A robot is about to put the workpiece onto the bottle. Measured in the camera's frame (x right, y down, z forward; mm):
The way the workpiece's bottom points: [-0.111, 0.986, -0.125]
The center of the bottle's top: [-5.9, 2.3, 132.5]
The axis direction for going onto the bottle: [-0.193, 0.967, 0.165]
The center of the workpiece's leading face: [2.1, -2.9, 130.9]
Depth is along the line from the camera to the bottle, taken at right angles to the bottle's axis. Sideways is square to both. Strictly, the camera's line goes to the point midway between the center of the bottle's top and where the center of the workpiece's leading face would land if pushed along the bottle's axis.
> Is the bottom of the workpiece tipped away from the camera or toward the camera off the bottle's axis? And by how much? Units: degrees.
Toward, 16.8°
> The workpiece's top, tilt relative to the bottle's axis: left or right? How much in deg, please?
Left, 4.6°
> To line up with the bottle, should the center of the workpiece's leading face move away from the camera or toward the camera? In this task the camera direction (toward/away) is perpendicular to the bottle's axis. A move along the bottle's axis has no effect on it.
Away
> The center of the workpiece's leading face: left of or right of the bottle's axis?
Right
